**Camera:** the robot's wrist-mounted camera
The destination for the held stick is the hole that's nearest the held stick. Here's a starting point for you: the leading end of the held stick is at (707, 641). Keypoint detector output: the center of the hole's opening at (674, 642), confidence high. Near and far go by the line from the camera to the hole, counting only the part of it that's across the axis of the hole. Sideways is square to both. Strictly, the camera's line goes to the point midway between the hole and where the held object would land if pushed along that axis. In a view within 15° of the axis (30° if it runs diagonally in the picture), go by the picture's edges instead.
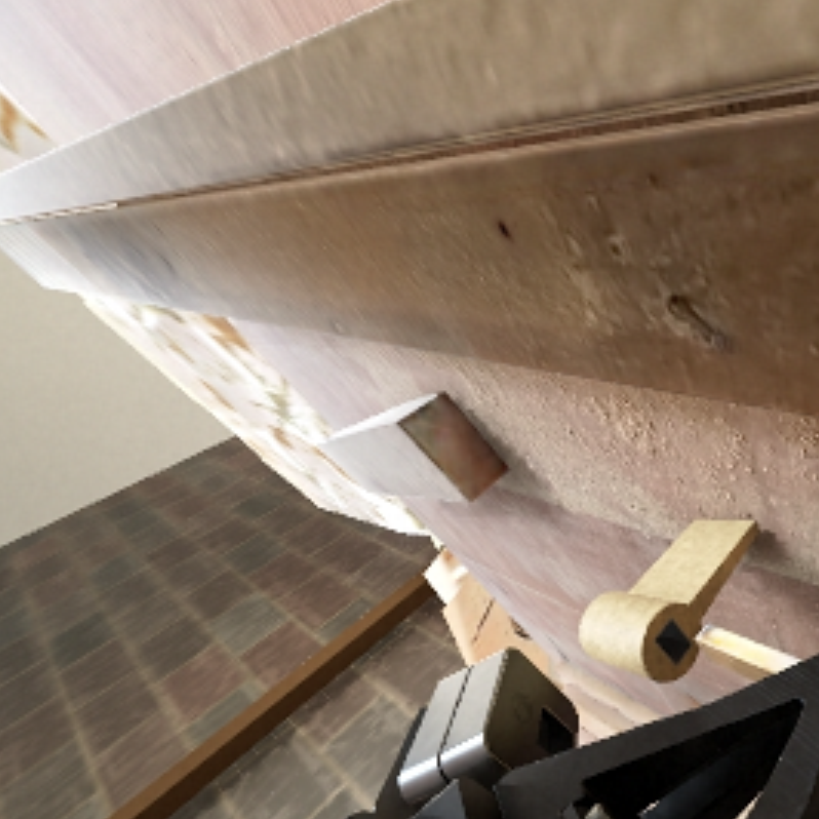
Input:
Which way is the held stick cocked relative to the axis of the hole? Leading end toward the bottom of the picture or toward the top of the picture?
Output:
Up
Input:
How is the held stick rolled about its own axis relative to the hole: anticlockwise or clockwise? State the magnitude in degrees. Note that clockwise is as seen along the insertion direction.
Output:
Hard to tell from this view: somewhere between 20.0 deg clockwise and 9.0 deg anticlockwise. A closer look or another angle would help.
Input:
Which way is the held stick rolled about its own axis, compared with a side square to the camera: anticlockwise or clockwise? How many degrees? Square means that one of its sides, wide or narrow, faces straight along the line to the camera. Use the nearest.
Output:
Unclear from this view: probably between 29.0 deg clockwise and 0.0 deg. I'd look again from closer, or from another side.
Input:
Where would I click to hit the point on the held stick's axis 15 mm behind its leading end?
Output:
(737, 654)
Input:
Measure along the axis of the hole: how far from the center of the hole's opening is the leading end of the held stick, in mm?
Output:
14.1 mm
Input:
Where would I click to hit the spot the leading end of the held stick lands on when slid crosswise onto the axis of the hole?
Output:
(701, 649)
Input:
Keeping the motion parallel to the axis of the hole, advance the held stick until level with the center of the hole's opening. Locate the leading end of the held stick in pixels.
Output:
(680, 634)
